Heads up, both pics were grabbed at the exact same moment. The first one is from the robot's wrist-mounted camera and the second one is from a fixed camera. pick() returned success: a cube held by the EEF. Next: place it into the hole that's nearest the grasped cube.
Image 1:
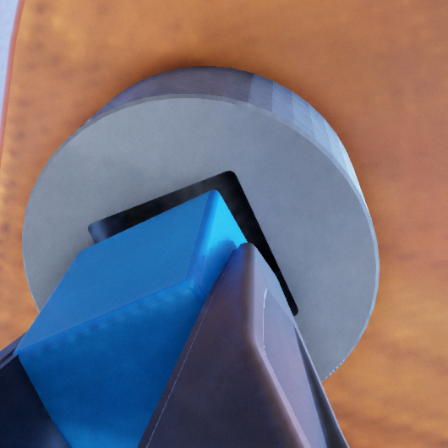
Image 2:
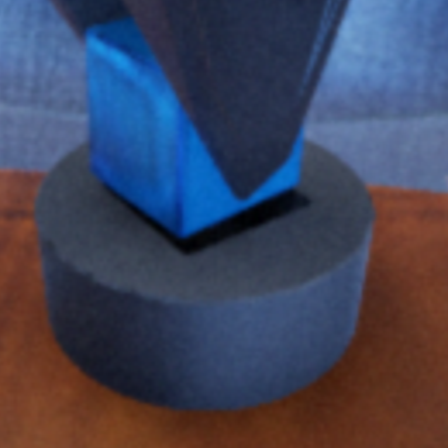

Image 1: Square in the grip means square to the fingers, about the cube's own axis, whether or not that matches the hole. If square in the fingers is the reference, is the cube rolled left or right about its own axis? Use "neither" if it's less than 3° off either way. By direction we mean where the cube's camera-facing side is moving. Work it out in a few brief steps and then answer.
Across its leading end, its midline runs from (119, 316) to (257, 257)
Square in the fingers, that would run from (115, 310) to (261, 264)
So it's rolled about 5° left
Answer: Left
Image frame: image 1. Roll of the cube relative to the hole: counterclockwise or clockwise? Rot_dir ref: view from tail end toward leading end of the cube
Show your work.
Across its leading end, its midline runs from (119, 316) to (257, 257)
Matched to the hole, that would run from (116, 311) to (260, 262)
So it's rolled about 4° counterclockwise
Answer: Counterclockwise
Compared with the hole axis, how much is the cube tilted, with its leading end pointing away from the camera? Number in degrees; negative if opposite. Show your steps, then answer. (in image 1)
If it were straight, the cube would be seen about 33° from end-on
It's seen about 33° from end-on
Its tail end leans 33 - 33 = 0°
Answer: 0
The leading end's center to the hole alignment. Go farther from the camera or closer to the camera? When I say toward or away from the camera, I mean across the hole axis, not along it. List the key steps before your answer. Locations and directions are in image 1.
Image 1: leading end at (186, 288), hole at (192, 270)
Image 2: leading end at (193, 179), hole at (205, 192)
Let g be the gap along the axis, d the offset away from image 1's camera, and s the offset to the right in image 1
s ≈ -0.3 mm
In image 1 it looks 3.3 mm out along the axis: 0.52 g + 0.86 d = 3.3
In image 2 it looks 2.4 mm out along the axis: 0.85 g + 0.01 d - 0.53 s = 2.4
Solving: g = 2.6 mm, d = 2.3 mm
Answer: Closer
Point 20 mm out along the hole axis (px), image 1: (173, 339)
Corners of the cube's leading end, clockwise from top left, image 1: (77, 250), (217, 185), (297, 326), (158, 378)
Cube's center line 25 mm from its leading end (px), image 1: (159, 387)
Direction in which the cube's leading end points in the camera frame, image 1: [0.15, -0.28, 0.95]
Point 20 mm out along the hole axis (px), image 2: (208, 97)
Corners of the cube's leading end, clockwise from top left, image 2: (87, 173), (203, 129), (301, 184), (180, 242)
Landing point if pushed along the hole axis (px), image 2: (193, 190)
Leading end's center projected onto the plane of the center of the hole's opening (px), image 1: (188, 280)
